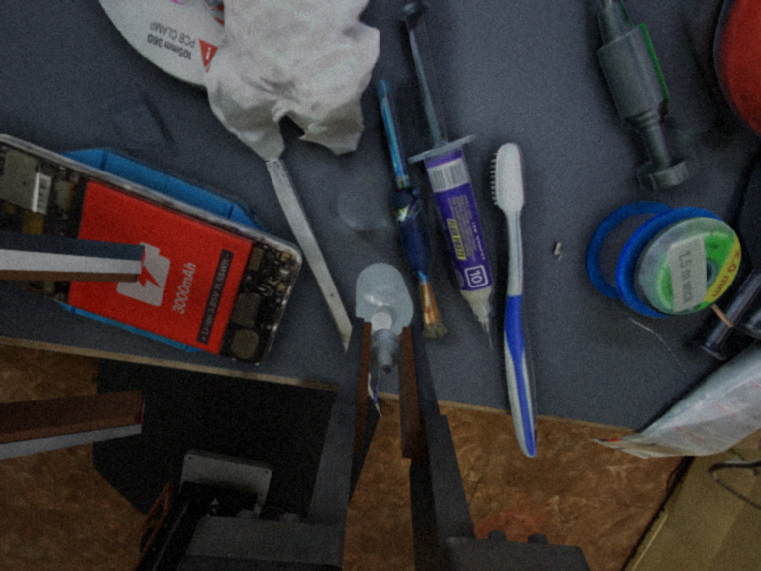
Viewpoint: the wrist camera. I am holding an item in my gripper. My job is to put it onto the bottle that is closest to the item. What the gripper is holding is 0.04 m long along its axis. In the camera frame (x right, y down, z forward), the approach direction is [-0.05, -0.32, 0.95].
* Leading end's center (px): (383, 343)
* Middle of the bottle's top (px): (381, 322)
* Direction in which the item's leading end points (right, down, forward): [-0.03, -0.31, 0.95]
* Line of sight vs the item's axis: 27°
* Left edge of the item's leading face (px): (367, 345)
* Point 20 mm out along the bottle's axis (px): (383, 344)
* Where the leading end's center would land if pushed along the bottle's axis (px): (381, 329)
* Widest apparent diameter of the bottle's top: 22 px
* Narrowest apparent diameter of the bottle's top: 20 px
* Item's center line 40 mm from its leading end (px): (388, 404)

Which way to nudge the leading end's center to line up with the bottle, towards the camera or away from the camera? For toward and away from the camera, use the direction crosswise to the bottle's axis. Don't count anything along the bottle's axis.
Towards
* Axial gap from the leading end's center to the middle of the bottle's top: 13.1 mm

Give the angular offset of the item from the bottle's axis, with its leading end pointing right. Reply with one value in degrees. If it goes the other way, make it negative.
+1

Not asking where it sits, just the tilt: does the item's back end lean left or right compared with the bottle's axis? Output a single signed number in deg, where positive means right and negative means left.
-1
